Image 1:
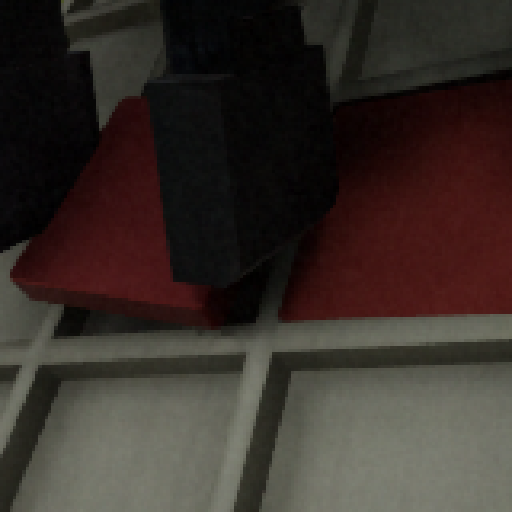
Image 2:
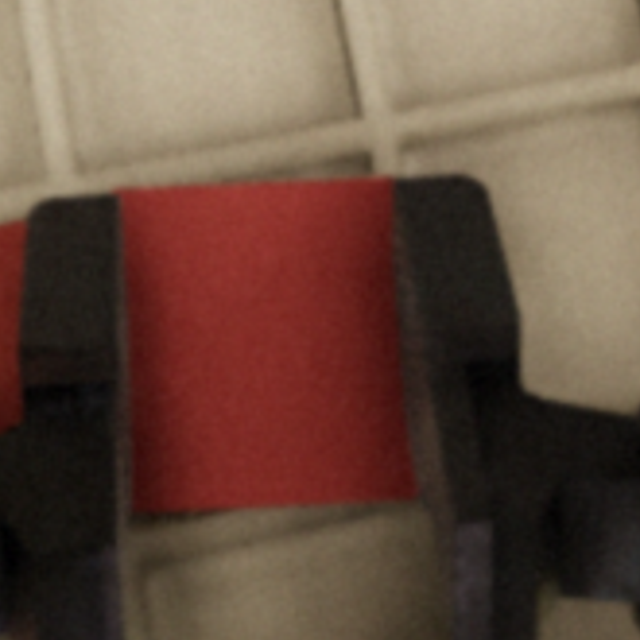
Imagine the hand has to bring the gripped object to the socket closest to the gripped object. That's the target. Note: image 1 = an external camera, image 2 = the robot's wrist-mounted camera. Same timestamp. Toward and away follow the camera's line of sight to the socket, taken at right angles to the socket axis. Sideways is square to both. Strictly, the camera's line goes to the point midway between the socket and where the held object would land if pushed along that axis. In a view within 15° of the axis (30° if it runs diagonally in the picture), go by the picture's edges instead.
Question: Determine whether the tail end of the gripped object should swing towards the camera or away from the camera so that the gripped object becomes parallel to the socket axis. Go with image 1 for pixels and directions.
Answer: away
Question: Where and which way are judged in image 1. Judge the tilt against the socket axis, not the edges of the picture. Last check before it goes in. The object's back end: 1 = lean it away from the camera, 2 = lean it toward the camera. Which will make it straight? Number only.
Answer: 1
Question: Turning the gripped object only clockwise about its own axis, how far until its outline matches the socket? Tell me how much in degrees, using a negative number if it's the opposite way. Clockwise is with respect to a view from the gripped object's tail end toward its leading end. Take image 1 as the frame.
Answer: -8
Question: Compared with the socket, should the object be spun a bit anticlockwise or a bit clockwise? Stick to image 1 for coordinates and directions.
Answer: anticlockwise
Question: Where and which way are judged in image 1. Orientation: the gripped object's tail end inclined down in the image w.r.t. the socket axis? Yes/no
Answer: no
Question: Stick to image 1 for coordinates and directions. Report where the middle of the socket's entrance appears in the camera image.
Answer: (185, 219)
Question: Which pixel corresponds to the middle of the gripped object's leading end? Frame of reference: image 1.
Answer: (173, 208)
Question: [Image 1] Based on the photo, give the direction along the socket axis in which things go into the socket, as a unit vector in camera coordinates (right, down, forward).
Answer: [0.47, 0.67, 0.58]
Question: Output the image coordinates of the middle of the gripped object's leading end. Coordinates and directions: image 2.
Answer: (261, 336)
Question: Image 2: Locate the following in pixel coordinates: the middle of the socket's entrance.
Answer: (257, 335)
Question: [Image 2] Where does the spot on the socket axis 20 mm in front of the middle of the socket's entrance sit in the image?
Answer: (293, 353)
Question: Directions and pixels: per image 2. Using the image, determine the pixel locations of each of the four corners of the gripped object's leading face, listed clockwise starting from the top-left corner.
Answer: (108, 187), (399, 174), (419, 491), (117, 505)
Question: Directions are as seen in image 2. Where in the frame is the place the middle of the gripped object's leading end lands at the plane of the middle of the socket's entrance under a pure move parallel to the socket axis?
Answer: (257, 334)
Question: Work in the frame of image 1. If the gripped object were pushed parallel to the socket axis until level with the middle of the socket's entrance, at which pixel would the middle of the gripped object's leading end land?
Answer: (185, 220)
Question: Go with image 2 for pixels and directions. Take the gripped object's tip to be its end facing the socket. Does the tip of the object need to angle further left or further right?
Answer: Further left
